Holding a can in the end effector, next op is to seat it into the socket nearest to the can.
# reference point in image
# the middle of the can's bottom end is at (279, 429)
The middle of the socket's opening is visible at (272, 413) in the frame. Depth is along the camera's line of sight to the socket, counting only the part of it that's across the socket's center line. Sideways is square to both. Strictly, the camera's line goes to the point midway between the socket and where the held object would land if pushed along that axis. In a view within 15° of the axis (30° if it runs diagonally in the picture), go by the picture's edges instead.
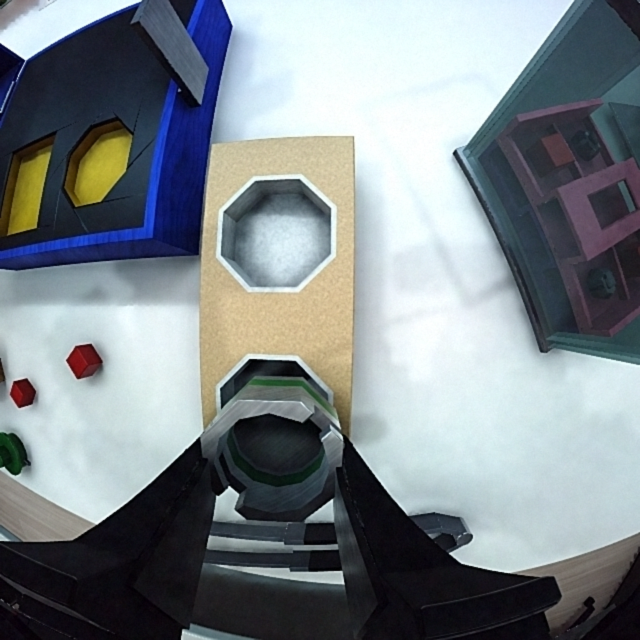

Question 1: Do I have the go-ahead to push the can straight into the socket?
Not yet. Swing the can's rear end 5° to the left, pivoting on its leading end. Move the can 5.4 mm to the left and 1.3 mm nearer to the camera. Then slide it straight in.
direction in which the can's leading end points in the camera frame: [-0.03, -0.05, 1.00]
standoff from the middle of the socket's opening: 7.0 mm
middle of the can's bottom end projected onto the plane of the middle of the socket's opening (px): (282, 423)
